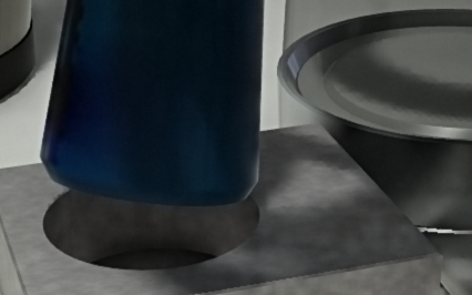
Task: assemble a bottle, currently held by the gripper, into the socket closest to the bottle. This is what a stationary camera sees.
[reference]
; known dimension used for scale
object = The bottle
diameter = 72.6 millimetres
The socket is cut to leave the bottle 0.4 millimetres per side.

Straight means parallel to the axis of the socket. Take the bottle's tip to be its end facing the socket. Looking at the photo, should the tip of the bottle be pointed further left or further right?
It should be pointed further right.

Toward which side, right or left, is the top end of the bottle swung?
right

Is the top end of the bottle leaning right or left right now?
Right

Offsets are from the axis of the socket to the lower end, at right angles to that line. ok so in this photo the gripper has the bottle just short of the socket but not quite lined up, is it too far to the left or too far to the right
too far to the left

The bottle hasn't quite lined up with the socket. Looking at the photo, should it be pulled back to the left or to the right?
It should be pulled back to the right.

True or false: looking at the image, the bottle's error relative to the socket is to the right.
False

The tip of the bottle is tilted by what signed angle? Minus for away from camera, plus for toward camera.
+15°

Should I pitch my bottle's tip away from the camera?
Yes.
